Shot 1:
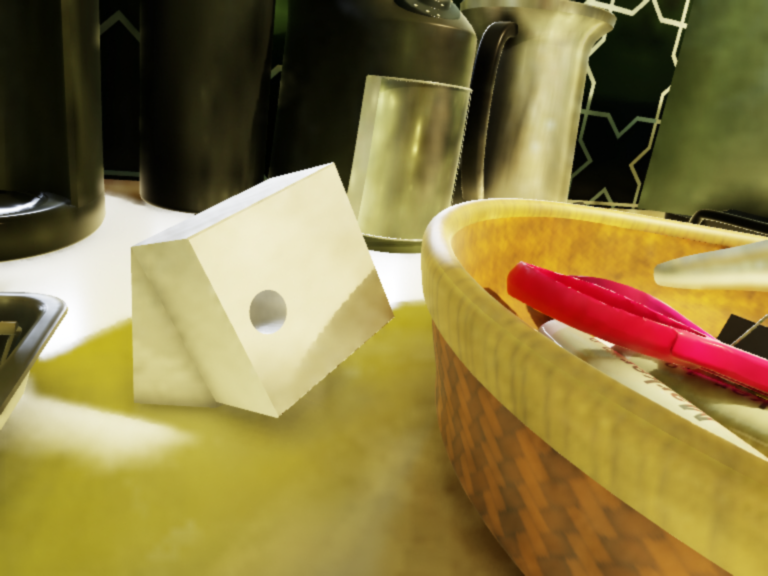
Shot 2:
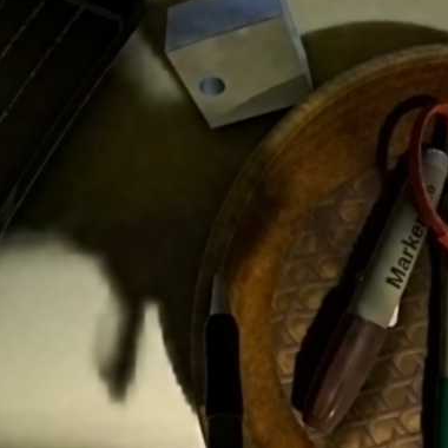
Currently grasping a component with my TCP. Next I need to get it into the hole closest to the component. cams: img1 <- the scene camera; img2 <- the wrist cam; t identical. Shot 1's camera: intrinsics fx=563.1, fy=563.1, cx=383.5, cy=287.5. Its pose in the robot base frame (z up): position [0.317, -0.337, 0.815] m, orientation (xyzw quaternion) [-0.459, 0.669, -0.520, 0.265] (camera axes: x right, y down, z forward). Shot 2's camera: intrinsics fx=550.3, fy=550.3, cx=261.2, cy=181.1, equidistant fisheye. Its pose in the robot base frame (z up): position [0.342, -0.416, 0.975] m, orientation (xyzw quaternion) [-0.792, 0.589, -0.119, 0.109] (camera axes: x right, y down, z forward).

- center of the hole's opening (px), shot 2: (212, 86)
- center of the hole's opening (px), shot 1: (268, 311)
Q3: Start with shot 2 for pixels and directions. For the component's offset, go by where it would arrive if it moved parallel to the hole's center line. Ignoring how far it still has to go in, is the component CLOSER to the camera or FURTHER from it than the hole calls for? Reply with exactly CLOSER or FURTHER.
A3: CLOSER
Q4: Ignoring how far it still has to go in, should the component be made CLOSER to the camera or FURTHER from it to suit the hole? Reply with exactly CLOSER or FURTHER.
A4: FURTHER
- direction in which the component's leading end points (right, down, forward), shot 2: [-0.06, -0.76, 0.64]
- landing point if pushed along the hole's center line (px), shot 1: (266, 283)
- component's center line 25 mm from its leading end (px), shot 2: (221, 345)
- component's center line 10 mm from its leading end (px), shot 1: (739, 268)
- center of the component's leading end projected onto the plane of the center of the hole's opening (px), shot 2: (212, 74)
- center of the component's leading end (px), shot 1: (656, 275)
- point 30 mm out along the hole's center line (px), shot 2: (213, 137)
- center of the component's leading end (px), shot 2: (219, 274)
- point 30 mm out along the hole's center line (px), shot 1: (346, 314)
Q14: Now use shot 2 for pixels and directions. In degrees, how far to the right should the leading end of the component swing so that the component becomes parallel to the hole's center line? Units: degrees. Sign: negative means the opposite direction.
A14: -0.9
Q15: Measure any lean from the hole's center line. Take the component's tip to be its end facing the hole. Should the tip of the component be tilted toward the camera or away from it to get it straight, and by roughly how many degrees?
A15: Toward the camera, 3.7°
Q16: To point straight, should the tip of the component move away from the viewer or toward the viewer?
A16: toward
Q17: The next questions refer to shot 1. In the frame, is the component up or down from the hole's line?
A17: It's up from the line in the frame.
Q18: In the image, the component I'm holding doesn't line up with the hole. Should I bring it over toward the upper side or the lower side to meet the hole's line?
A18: lower
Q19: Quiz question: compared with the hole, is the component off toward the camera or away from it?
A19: Toward it
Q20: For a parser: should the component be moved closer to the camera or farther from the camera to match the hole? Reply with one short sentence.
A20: It should be moved farther from the camera.
